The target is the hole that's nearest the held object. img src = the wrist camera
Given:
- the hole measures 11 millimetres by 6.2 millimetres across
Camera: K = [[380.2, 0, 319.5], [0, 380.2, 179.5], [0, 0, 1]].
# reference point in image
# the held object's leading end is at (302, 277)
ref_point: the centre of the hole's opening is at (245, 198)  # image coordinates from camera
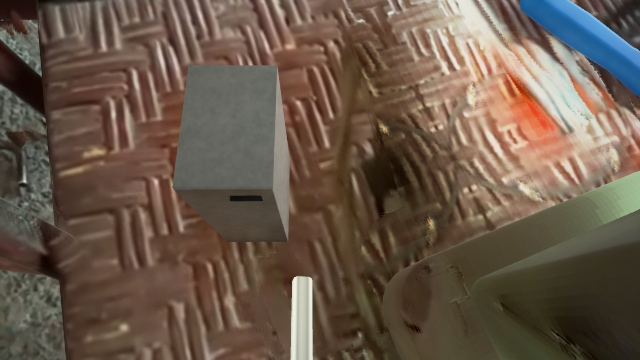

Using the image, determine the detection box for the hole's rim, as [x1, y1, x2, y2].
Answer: [226, 195, 263, 201]
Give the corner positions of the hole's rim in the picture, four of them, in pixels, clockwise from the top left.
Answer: (226, 195), (261, 195), (263, 201), (230, 201)
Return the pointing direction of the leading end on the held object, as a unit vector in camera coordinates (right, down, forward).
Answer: [-0.01, -0.87, 0.49]
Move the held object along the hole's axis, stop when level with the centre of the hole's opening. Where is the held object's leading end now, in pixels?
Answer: (302, 196)
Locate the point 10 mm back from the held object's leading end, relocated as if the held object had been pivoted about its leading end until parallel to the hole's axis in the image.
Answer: (301, 313)
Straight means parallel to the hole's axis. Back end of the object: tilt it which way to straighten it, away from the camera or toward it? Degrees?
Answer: Away from the camera, 8°
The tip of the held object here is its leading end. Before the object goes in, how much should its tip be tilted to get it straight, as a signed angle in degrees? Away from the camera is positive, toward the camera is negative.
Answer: -8°
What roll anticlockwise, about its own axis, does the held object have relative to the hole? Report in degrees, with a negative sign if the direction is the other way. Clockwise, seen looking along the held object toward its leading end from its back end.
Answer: -11
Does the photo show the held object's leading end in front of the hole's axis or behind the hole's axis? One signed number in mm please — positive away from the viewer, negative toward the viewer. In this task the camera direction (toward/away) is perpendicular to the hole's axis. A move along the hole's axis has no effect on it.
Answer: -3.6
